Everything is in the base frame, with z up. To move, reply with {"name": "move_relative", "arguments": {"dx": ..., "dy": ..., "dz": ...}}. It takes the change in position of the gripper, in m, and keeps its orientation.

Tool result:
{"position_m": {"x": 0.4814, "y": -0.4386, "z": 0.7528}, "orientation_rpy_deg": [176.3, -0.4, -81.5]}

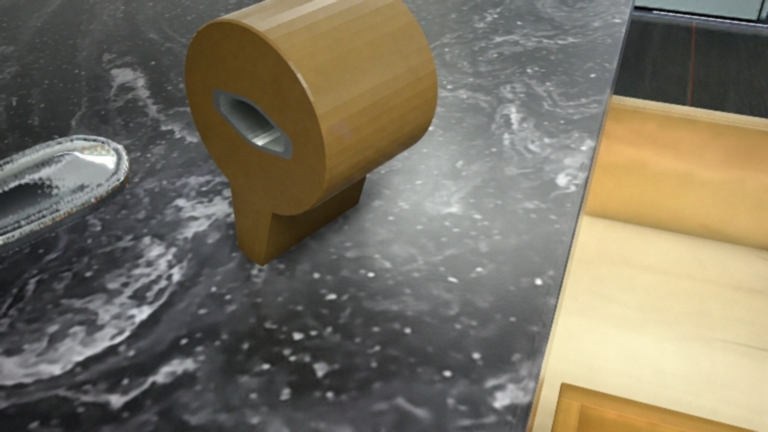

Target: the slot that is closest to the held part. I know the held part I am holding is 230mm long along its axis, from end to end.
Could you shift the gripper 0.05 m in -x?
{"name": "move_relative", "arguments": {"dx": -0.0500, "dy": 0.0000, "dz": 0.0000}}
